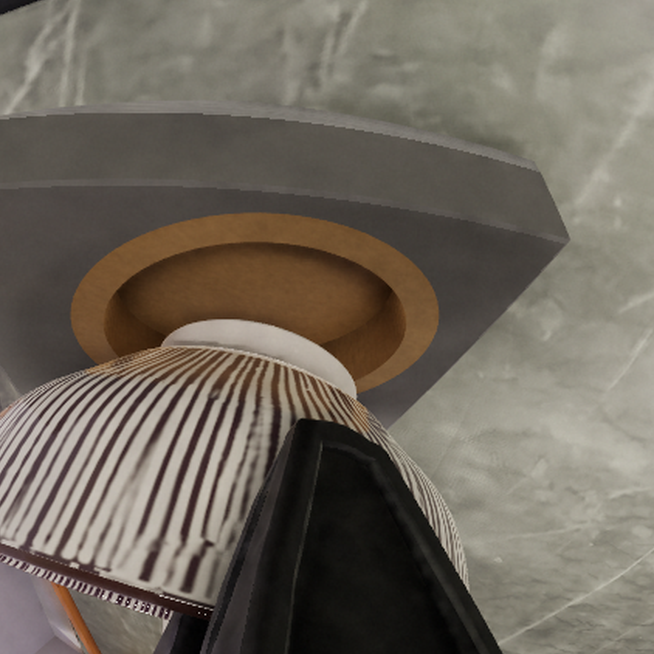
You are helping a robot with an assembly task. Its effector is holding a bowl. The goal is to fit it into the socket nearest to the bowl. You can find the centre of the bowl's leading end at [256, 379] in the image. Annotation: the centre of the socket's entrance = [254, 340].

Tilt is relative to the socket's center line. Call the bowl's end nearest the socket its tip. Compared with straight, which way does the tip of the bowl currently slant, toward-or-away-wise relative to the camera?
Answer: Away from the camera

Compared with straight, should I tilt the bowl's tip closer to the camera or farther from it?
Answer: Closer to the camera.

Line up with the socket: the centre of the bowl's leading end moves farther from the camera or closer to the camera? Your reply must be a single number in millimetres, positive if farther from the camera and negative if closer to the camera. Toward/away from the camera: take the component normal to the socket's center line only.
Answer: -1.1

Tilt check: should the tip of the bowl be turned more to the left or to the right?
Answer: left

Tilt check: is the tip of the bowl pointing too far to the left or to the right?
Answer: right

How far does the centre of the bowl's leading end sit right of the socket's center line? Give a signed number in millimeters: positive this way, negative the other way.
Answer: 0.4

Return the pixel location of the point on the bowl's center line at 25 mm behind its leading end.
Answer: [231, 473]

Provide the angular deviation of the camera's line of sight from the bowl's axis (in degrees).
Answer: 61

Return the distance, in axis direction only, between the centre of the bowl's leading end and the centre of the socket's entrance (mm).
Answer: 10.4

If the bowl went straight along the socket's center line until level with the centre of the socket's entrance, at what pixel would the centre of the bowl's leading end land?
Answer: [256, 342]

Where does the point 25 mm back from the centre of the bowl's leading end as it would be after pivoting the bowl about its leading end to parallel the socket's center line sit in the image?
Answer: [256, 478]
